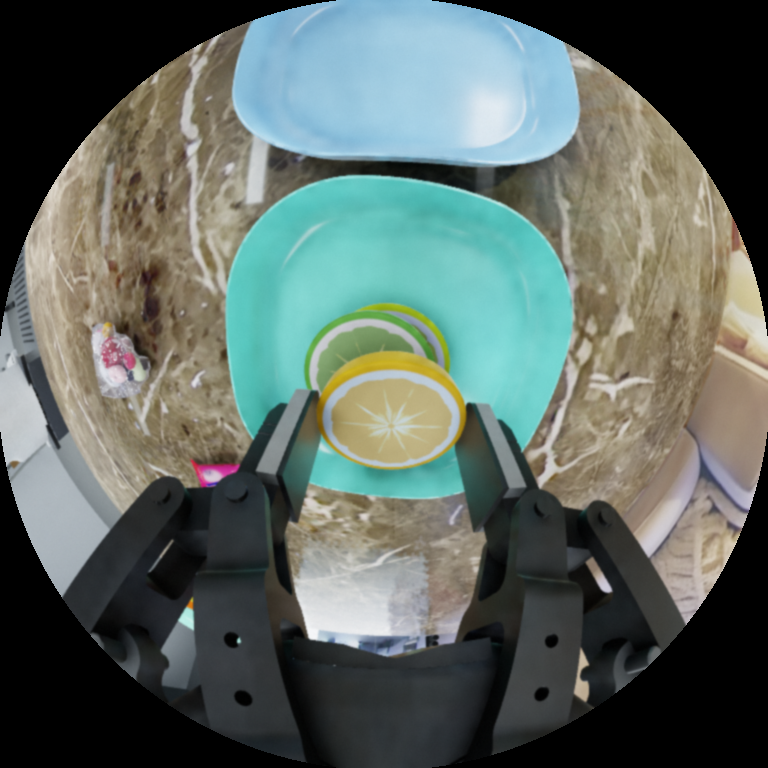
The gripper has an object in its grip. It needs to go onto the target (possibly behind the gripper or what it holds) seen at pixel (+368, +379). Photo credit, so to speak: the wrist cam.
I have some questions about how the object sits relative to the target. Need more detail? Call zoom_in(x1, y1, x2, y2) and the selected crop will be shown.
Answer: zoom_in(260, 180, 580, 500)
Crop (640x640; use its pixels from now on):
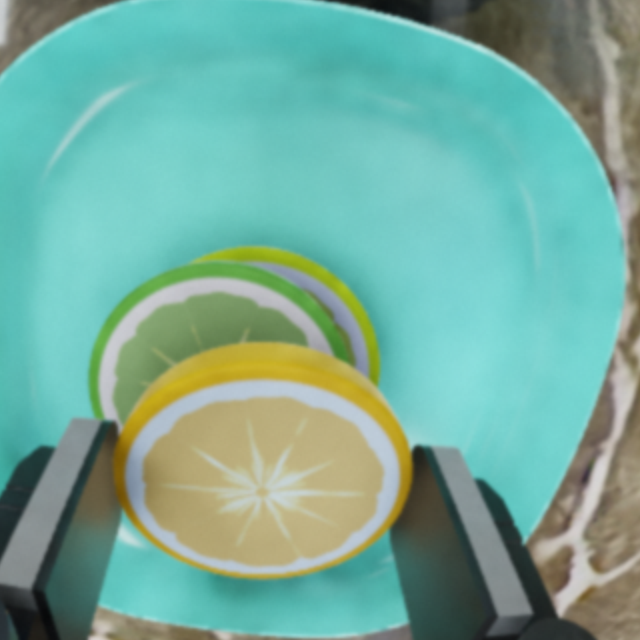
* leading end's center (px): (262,459)
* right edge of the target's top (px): (352,409)
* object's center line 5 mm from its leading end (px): (262,479)
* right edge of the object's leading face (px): (395,467)
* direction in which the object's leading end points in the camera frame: [0.02, -0.60, 0.80]
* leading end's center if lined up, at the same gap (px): (213,422)
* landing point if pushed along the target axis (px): (262,433)

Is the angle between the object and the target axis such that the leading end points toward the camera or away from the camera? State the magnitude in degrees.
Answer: 10° toward

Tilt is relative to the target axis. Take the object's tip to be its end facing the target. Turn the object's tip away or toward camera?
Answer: away

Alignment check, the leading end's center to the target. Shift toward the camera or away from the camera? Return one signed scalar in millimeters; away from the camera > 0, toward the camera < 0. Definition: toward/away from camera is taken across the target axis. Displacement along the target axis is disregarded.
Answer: -7

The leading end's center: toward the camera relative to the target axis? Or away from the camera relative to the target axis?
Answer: away
